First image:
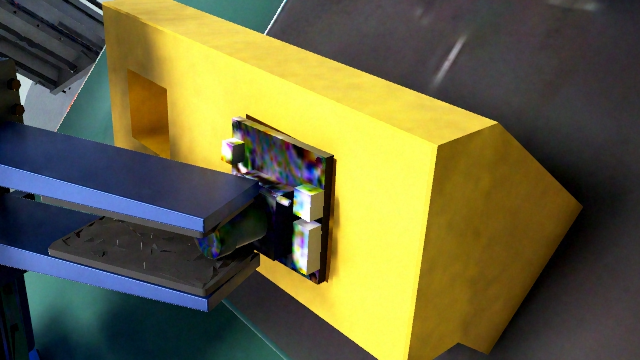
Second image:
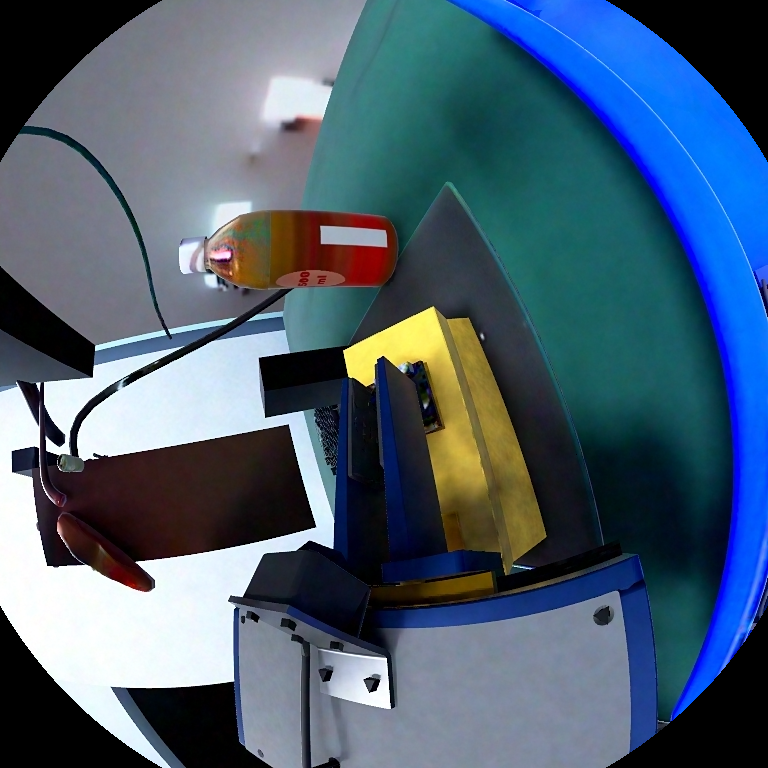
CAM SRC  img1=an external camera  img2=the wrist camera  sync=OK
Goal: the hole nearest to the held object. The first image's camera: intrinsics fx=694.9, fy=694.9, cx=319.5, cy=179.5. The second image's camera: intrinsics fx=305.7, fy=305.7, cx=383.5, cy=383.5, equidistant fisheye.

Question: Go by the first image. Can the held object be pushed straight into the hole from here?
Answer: Not yet. Swing the held object's back end 4° away from the camera, pivoting on its leading end. Roll it 2° clockwise, as seen from its back end. Move the held object 0.5 mm down in the image. Then push it straight in.
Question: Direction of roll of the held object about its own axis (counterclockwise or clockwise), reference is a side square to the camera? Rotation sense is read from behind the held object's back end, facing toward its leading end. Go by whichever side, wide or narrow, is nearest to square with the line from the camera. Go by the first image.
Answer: Clockwise
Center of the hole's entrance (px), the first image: (286, 196)
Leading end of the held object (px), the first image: (281, 196)
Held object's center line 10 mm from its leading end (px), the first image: (254, 206)
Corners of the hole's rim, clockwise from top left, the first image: (245, 113), (337, 159), (329, 283), (245, 226)
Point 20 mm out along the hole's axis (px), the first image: (229, 218)
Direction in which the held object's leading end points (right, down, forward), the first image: [0.70, -0.25, 0.66]
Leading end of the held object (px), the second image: (403, 405)
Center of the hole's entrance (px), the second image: (405, 405)
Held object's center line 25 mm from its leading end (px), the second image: (377, 399)
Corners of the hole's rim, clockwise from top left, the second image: (370, 384), (426, 361), (445, 428), (384, 447)
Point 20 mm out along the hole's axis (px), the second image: (387, 401)
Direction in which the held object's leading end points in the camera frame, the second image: [0.55, 0.17, 0.82]
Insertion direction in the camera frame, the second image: [0.51, 0.14, 0.85]
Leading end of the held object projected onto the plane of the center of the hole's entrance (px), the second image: (404, 405)
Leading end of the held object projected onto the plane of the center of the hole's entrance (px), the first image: (286, 195)
